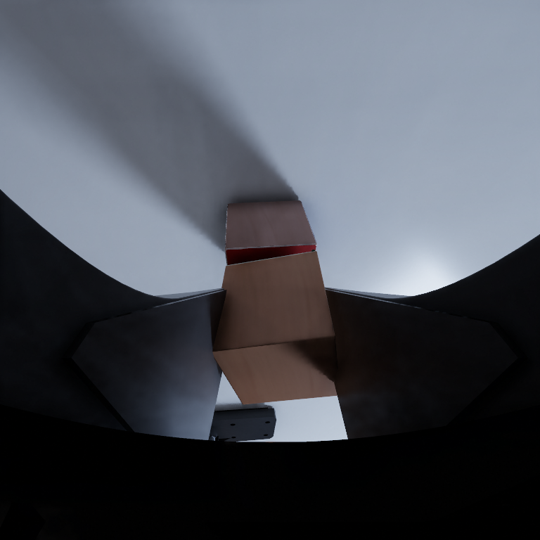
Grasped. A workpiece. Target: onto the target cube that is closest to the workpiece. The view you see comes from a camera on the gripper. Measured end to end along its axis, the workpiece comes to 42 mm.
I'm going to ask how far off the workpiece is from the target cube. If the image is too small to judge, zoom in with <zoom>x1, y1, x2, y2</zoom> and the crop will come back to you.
<zoom>170, 190, 420, 440</zoom>
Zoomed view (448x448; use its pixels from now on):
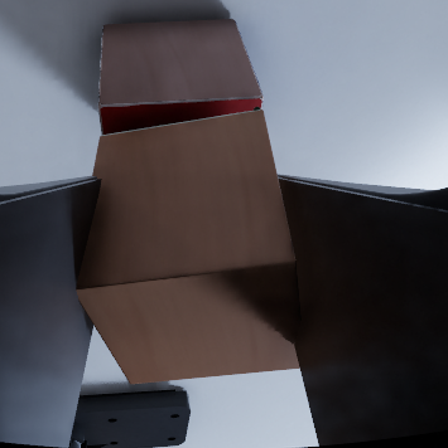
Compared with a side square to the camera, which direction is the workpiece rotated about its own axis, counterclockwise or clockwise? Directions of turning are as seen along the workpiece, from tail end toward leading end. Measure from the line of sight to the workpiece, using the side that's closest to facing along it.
counterclockwise
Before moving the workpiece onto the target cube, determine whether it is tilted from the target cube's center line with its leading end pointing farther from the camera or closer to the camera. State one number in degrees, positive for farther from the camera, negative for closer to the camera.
0.9
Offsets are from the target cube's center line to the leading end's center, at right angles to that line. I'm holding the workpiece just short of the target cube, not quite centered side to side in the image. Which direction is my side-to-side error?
Rightward.
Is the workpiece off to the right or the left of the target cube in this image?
The right
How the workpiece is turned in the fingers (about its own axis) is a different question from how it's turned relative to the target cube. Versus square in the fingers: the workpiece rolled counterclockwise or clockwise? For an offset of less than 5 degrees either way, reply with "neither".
counterclockwise
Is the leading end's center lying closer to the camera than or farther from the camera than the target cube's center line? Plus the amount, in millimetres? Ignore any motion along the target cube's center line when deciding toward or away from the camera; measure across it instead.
0.1 mm closer
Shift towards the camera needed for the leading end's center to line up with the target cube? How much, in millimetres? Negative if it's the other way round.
-0.1
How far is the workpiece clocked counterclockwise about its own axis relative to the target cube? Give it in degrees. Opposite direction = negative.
11.5
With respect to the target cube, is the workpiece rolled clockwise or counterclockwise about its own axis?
counterclockwise
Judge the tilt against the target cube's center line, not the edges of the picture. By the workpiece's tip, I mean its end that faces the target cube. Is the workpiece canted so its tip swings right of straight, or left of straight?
Right
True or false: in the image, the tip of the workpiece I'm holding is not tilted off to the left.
True
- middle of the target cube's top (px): (181, 162)
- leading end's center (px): (194, 177)
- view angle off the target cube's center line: 43.4 degrees
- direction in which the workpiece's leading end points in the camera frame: [0.00, -0.65, 0.76]
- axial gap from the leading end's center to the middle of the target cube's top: 6.3 mm
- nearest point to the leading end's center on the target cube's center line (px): (184, 179)
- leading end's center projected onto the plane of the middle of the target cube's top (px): (191, 160)
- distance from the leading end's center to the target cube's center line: 2.7 mm
